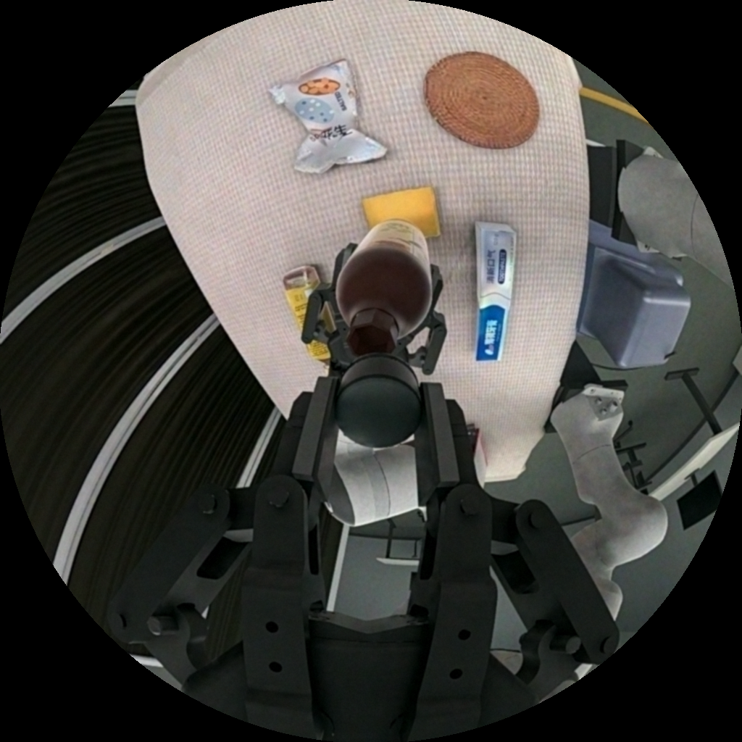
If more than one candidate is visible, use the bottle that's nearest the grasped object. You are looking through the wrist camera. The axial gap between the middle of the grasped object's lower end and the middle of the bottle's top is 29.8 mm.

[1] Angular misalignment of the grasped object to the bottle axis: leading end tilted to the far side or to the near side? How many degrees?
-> 18.3° to the far side

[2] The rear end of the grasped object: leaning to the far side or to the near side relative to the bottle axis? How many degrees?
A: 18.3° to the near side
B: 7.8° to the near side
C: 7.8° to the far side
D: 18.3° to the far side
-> A

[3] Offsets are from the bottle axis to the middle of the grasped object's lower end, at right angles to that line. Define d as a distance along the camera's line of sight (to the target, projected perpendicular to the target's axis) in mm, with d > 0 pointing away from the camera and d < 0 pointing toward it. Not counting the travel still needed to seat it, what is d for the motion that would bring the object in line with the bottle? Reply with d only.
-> 2.5

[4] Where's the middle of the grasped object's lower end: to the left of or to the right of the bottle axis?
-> right
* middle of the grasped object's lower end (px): (379, 389)
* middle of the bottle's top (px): (370, 343)
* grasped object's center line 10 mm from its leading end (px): (378, 403)
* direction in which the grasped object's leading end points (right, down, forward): [0.05, -0.43, 0.90]
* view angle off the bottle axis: 37.8°
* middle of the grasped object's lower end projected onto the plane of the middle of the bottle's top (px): (386, 342)
